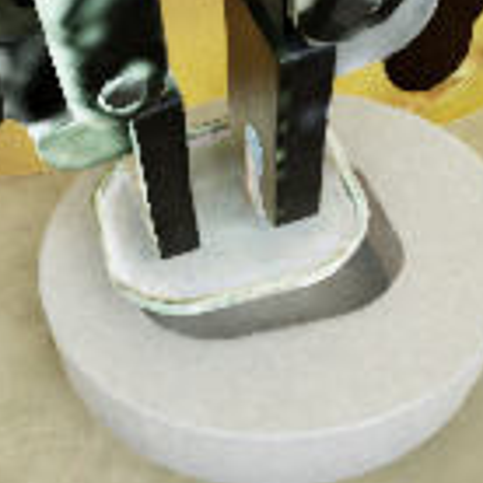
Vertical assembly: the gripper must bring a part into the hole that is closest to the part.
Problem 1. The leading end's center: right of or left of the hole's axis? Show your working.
Leading end at (218, 214), hole at (250, 241)
Gap along the axis ≈ 8.9 mm
Pushed straight in, it lands at (219, 246)
Its miss has a component of 31.8 px left
Scale that way ≈ 6.06 px/mm
Offset = 31.8 / 6.06 = 5.2 mm
So: Left
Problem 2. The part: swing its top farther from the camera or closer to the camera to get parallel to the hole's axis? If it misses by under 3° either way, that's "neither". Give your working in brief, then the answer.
Leading end at (218, 214)
10 mm back along its center line: (215, 180)
If it were straight, that would be at (217, 175)
The difference has a component of 4.4 px closer to the camera
At about 4.63 px/mm, that's 4.4 / 4.63 = 1.0 mm
Its top leans asin(1.0 / 10) = 6° that way, so its leading end points farther from the camera
So: Farther
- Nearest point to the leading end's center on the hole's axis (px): (252, 209)
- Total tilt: 6°
